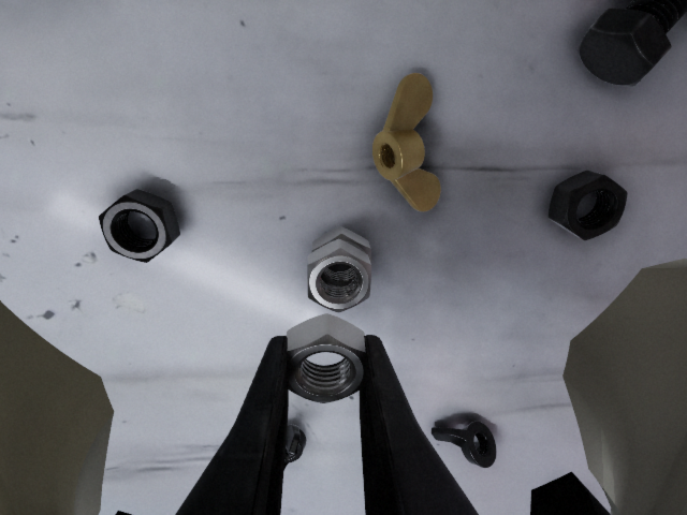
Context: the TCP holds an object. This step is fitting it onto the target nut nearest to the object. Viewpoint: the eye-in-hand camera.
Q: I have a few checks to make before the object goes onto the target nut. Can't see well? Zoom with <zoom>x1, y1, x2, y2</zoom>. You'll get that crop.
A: <zoom>190, 190, 390, 390</zoom>
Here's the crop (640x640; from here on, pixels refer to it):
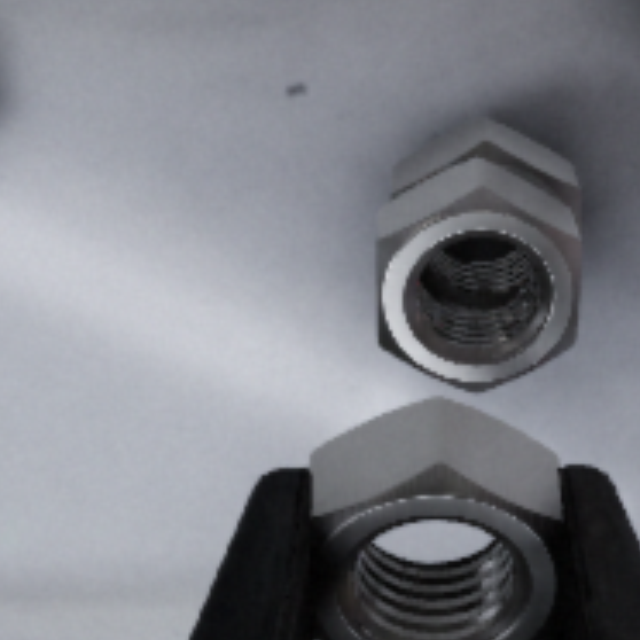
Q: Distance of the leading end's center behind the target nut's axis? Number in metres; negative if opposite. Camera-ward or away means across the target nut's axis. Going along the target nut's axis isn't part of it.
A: 0.008
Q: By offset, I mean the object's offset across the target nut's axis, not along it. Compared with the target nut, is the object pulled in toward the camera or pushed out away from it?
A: Pushed out
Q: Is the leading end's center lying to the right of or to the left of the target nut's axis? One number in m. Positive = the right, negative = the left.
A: -0.006
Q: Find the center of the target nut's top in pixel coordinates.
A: [477, 298]
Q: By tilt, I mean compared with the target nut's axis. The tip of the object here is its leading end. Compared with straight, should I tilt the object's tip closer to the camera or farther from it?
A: Farther from the camera.
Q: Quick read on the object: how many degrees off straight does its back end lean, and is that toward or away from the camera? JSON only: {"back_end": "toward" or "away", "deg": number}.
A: {"back_end": "away", "deg": 6}
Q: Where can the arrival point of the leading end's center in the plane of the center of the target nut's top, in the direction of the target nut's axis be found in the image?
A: [429, 364]
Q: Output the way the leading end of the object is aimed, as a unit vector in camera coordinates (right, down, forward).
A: [-0.05, -0.47, 0.88]
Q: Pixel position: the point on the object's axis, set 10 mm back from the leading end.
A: [434, 574]
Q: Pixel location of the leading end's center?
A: [432, 499]
